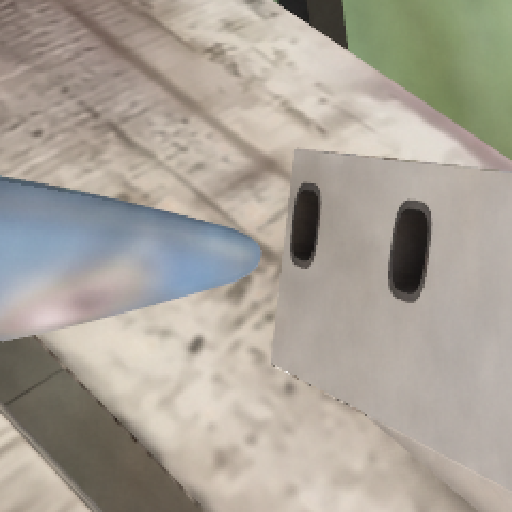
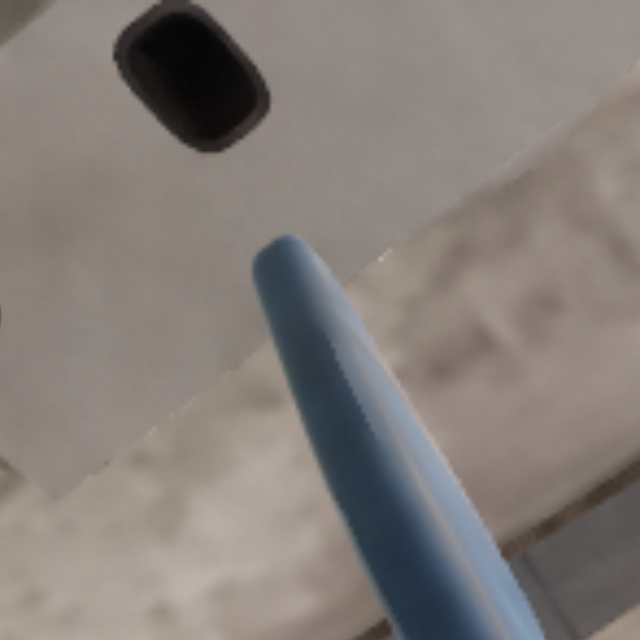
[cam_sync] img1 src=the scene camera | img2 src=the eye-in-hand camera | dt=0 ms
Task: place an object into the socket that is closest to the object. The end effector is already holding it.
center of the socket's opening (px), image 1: [409, 250]
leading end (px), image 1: [259, 254]
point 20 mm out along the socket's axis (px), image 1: [297, 244]
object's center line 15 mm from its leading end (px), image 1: [139, 256]
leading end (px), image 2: [277, 248]
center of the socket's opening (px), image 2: [193, 78]
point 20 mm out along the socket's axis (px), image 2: [252, 199]
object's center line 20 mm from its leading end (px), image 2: [353, 399]
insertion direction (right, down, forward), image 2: [-0.32, -0.72, 0.62]
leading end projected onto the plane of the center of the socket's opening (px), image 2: [202, 91]
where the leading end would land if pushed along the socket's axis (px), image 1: [407, 260]
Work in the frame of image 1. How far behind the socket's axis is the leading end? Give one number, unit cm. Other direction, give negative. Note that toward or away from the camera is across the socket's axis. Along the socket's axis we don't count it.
0.04
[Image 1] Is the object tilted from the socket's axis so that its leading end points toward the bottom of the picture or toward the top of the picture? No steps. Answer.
up
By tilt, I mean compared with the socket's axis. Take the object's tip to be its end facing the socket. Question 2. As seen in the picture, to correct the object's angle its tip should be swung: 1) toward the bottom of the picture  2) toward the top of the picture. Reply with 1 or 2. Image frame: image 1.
1
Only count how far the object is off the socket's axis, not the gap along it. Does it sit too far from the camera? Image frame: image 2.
Yes.
